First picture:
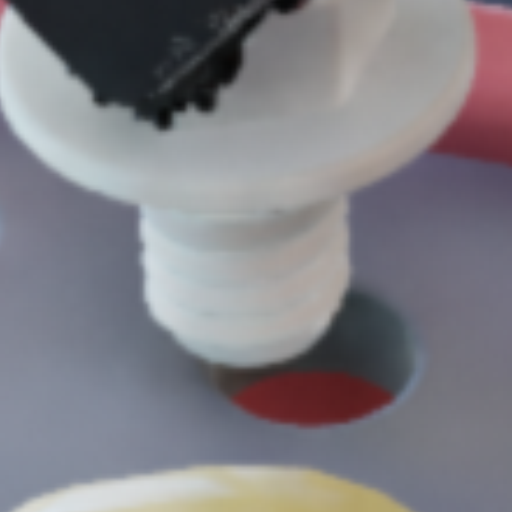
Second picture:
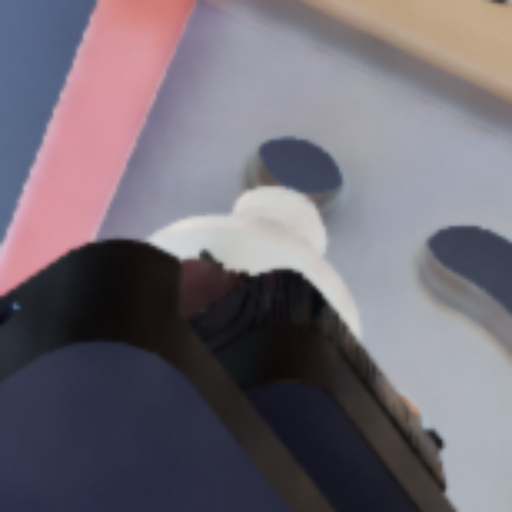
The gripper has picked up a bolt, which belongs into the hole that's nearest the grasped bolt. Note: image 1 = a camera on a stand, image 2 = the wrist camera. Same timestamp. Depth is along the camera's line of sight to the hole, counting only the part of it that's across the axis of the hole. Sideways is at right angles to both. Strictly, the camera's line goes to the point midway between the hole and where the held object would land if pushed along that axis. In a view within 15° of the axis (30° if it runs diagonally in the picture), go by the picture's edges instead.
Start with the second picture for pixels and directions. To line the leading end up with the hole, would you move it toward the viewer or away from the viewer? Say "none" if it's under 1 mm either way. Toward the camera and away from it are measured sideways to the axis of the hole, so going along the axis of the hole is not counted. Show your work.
The second picture: leading end at [279, 219], hole at [293, 182]
The first picture: leading end at [250, 308], hole at [312, 351]
Let g be the gap along the axis, d the offset away from the second picture's camera, and s the offset to the right in the second picture
s ≈ 0.2 mm
In the second picture it looks 5.8 mm out along the axis: 0.58 g + 0.81 d = 5.8
In the first picture it looks -4.5 mm across the axis (right is positive): -0.97 d - 0.25 s = -4.5
Solving: g = 3.6 mm, d = 4.6 mm
Answer: Toward
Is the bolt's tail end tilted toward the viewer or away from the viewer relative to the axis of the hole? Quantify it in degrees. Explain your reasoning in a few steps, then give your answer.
If it were straight, the bolt would be seen about 37° from end-on
It's seen about 38° from end-on
Its tail end leans 38 - 37 = 1° away from the viewer, so its leading end points toward the viewer
Answer: Away, 1°
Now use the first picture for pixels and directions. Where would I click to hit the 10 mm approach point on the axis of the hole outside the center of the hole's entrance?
[308, 249]
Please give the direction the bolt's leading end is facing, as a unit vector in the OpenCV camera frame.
[0.09, 0.80, 0.59]
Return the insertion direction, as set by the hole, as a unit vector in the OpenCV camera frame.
[0.08, 0.79, 0.60]
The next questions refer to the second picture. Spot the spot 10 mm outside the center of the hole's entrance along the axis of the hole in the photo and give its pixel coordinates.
[277, 220]
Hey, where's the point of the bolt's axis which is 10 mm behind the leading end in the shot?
[262, 258]
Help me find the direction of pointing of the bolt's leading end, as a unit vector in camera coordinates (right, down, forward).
[0.20, -0.39, 0.90]
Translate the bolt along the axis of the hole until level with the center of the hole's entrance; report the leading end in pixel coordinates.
[285, 205]
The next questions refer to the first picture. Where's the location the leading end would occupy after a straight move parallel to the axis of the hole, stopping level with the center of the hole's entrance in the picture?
[251, 344]
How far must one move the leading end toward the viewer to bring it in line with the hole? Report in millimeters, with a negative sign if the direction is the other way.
1.0
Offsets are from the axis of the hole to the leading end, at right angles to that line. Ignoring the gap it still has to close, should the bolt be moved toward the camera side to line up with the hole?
Yes
